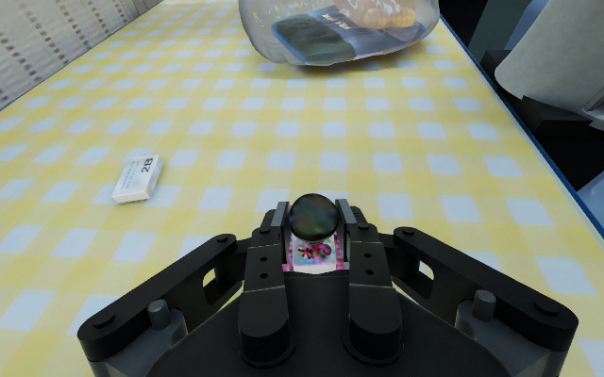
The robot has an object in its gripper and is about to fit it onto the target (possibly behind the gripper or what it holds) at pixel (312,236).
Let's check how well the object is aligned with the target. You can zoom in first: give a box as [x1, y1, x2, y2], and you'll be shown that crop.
[260, 170, 380, 290]
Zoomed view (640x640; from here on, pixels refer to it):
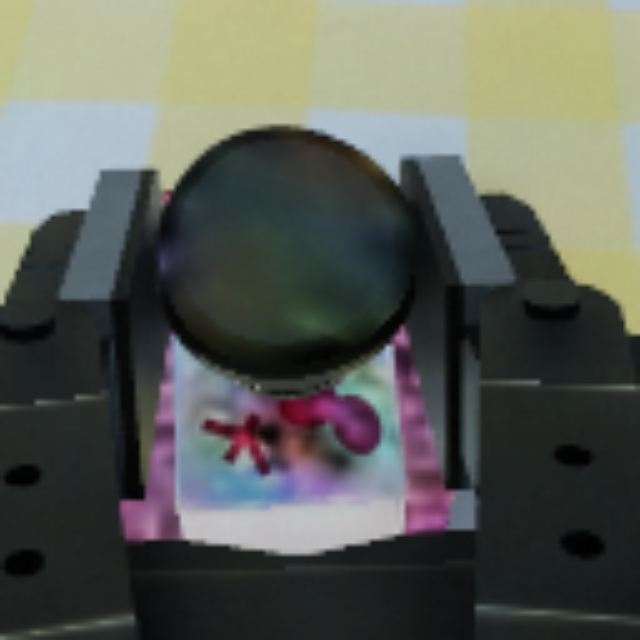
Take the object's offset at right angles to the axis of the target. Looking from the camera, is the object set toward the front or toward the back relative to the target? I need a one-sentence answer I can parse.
It is set toward the front.
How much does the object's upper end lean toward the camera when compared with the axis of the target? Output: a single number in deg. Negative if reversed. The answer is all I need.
10.7
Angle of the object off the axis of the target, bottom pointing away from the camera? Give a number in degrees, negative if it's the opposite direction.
10.7
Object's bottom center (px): (283, 321)
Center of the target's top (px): (283, 354)
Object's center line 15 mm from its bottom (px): (281, 279)
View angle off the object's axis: 19.1 degrees
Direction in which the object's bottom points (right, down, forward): [0.05, 0.48, 0.88]
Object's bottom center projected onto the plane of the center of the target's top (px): (284, 366)
